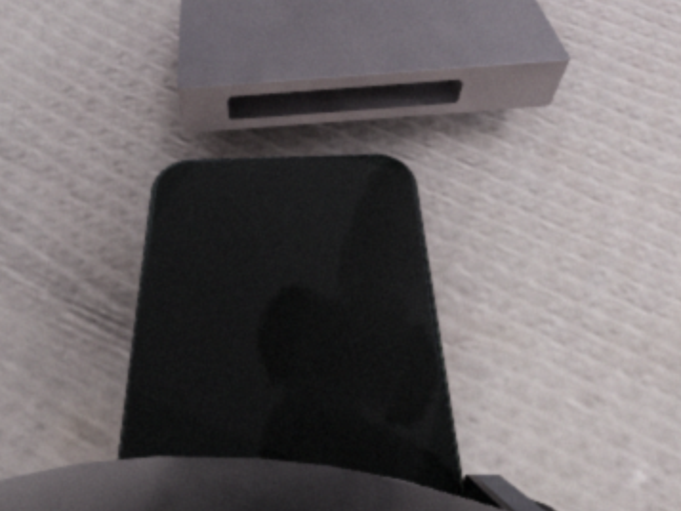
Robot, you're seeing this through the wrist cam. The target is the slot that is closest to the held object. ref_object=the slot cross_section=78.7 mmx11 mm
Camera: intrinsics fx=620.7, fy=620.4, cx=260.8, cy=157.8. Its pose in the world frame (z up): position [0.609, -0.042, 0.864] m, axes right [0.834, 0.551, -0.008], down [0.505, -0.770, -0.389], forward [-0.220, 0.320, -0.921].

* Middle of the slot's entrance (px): (344, 99)
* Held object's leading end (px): (282, 160)
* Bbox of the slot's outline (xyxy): [226, 79, 464, 120]
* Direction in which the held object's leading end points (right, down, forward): [0.01, -0.84, 0.55]
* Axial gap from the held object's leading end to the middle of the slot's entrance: 30 mm
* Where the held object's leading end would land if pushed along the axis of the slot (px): (274, 90)
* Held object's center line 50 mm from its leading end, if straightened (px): (299, 316)

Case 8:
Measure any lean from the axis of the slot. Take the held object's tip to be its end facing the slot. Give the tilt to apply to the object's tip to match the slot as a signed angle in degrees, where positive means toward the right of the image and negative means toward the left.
-5°

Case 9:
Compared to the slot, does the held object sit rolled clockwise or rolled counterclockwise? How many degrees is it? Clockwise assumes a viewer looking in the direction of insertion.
Counterclockwise, 1 degree

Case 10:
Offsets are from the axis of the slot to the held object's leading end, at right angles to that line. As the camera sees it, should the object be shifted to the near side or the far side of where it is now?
the far side

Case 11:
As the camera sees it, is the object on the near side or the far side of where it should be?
the near side

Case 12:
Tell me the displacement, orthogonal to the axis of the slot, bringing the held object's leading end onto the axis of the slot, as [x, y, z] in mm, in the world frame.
[19.9, 12.7, -6.1]

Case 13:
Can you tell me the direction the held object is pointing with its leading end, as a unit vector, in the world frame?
[-0.54, 0.82, -0.18]

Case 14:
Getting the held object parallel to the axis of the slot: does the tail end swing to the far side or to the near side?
Near side
